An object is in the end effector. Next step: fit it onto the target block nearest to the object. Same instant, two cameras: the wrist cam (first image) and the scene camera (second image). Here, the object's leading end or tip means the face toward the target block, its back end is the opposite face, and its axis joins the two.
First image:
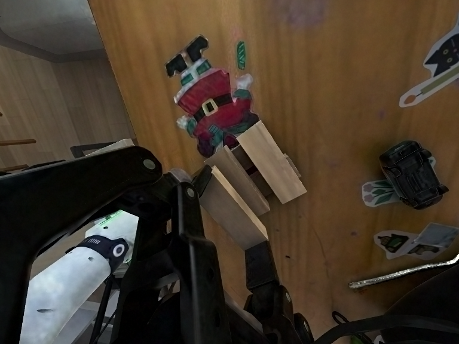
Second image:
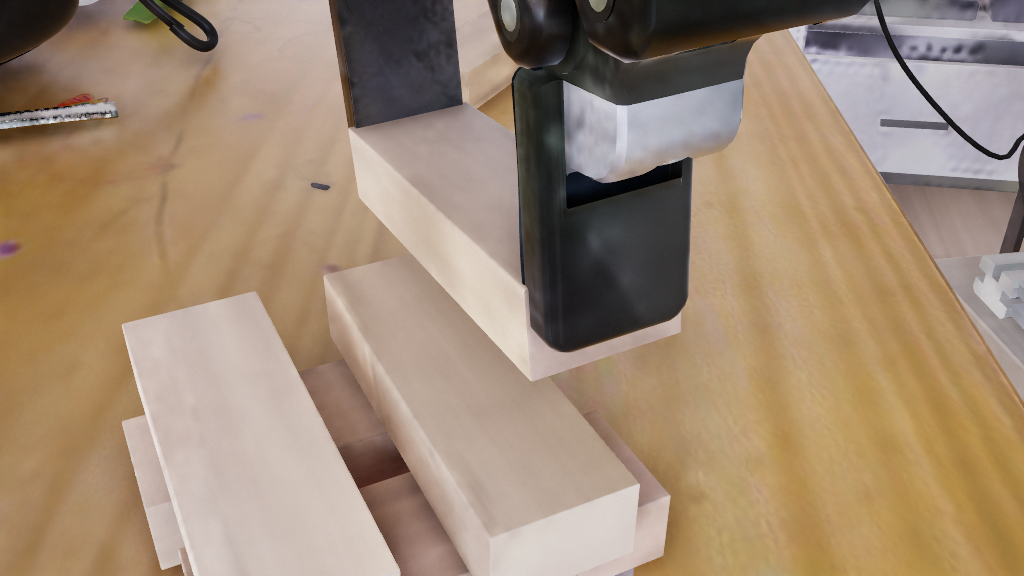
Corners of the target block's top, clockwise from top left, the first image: [202, 162], [223, 146], [270, 210], [249, 221]
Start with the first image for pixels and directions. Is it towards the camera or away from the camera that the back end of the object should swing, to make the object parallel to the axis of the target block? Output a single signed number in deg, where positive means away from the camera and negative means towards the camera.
-3
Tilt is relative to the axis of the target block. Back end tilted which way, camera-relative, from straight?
Away from the camera.
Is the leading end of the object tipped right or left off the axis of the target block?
Left
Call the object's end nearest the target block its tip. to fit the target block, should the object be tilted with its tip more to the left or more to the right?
right
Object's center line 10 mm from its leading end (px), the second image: [491, 201]
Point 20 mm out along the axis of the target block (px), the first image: [235, 196]
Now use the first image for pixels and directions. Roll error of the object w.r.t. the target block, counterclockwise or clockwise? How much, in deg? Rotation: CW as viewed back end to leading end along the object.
0°
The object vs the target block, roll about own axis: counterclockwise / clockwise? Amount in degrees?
0°
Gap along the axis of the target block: 15 mm
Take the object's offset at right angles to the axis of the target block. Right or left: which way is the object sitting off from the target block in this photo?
left
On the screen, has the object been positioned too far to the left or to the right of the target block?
It has been positioned too far to the left.
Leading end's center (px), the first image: [230, 205]
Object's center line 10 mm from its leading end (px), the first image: [230, 213]
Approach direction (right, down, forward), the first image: [0.14, -0.31, 0.94]
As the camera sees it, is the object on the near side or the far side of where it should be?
the far side
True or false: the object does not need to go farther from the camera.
True
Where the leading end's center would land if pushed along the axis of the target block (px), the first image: [233, 197]
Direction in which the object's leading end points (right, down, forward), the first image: [0.06, -0.37, 0.93]
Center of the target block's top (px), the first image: [237, 186]
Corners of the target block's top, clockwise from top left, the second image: [320, 274], [441, 244], [643, 484], [488, 541]
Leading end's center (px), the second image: [496, 255]
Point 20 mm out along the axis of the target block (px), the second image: [457, 265]
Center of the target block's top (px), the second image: [460, 365]
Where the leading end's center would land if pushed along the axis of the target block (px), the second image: [496, 328]
